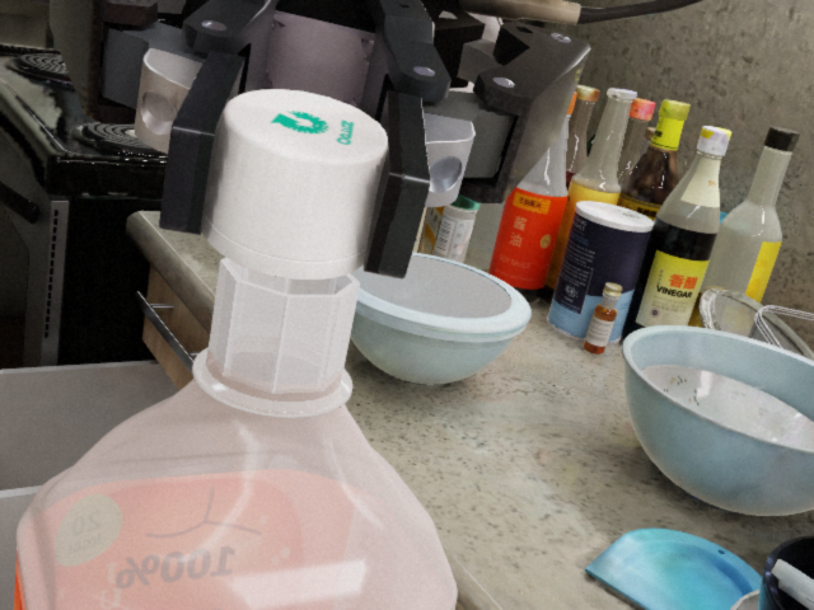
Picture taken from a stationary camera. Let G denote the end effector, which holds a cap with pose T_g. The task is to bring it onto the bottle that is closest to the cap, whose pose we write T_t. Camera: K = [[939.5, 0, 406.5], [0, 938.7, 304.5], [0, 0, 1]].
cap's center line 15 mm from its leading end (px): (300, 162)
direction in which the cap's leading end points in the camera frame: [-0.23, 0.82, 0.53]

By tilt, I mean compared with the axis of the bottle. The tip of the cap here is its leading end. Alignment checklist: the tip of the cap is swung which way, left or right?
left

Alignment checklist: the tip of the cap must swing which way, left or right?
right
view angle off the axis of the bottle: 70°
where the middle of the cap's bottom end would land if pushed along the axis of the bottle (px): (280, 273)

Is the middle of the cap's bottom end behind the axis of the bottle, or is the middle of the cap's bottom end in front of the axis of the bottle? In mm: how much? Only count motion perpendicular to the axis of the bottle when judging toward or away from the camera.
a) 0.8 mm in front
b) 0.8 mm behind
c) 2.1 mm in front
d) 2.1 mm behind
c

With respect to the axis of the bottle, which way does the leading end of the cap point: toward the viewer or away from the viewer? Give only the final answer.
away
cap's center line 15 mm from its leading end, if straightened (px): (299, 157)
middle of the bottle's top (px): (290, 271)
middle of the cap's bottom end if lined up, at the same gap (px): (297, 231)
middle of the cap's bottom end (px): (286, 233)
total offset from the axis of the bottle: 2.8 mm
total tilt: 12°
